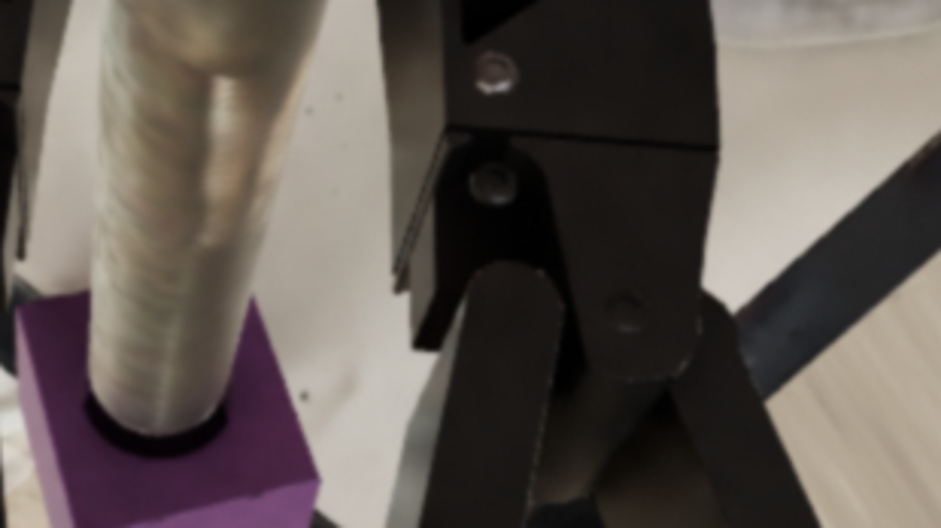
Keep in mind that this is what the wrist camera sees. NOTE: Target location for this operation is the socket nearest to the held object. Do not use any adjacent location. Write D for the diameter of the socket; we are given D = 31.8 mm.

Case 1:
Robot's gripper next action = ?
Tilt the held object's rear end 11 degrees away from the camera, pivoting on its leading end. Move the held object 1.9 mm away from the camera. Then slide it straight in.

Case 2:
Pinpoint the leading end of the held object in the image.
(159, 367)

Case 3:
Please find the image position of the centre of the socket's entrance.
(158, 387)

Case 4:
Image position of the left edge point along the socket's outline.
(80, 378)

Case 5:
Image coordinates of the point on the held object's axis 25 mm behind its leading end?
(165, 324)

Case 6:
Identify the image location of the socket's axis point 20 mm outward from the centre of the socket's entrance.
(163, 336)

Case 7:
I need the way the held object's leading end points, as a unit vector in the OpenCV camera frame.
[-0.07, 0.49, 0.87]

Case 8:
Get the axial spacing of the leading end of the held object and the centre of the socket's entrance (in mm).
11.1

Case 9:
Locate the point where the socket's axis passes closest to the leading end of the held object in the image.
(161, 359)

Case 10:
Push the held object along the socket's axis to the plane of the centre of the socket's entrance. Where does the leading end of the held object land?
(156, 395)

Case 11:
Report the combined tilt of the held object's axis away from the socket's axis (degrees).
11
